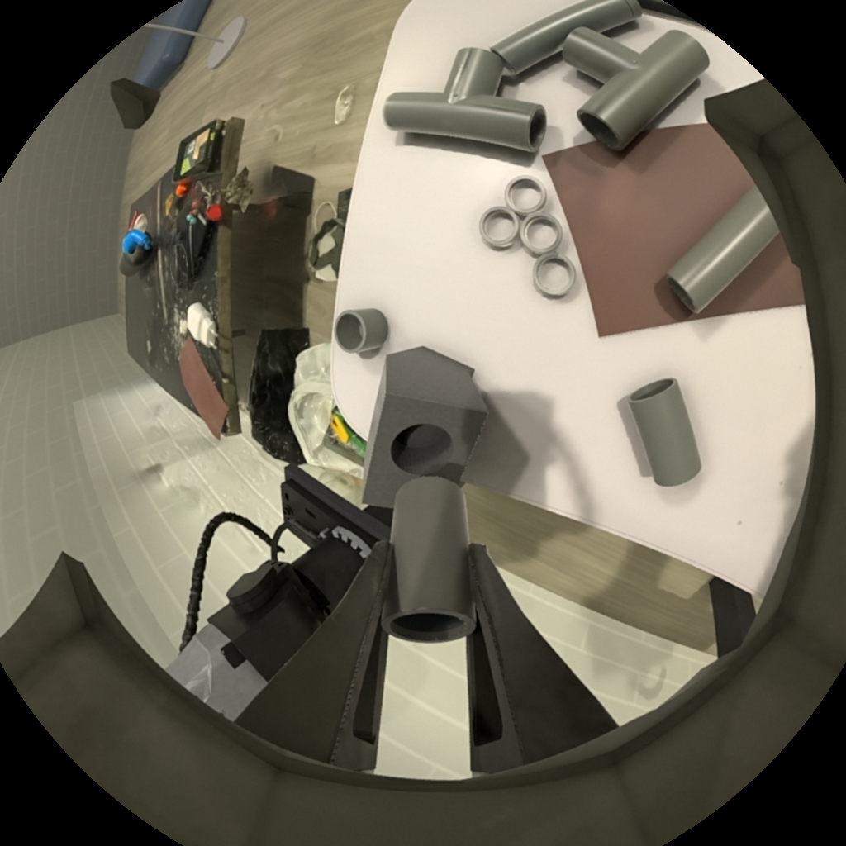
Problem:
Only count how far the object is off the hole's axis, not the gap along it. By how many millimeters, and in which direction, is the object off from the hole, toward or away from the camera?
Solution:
2 mm away from the camera
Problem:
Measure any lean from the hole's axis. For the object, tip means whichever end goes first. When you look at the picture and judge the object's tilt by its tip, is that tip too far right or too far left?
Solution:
The tip is too far right.
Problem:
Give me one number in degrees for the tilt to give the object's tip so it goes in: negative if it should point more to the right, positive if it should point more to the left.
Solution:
+7°
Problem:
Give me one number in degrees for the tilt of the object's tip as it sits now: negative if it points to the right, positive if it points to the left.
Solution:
-7°
